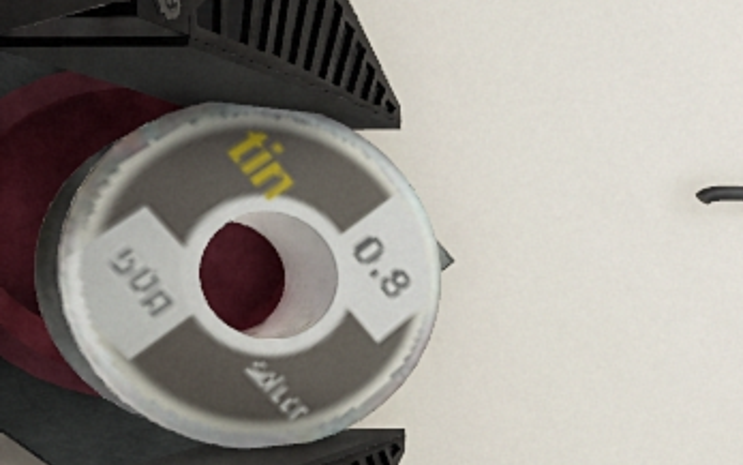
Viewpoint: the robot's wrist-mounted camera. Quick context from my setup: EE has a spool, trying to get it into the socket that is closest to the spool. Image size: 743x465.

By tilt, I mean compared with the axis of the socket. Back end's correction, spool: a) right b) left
b
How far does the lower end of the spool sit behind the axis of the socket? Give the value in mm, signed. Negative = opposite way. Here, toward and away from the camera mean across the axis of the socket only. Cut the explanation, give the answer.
3.9
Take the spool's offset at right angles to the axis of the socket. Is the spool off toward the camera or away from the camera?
away from the camera
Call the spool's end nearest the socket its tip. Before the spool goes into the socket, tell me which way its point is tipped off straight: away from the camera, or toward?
Away
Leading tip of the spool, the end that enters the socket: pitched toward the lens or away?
Away
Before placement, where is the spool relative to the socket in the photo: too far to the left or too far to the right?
It's too far to the right.
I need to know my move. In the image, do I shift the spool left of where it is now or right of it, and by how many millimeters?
Left of it, 9.5 mm
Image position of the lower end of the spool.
(223, 276)
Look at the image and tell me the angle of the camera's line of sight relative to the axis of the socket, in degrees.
18 degrees
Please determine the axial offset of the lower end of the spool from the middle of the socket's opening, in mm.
16.0 mm
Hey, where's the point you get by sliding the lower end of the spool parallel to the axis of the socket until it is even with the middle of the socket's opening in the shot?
(214, 249)
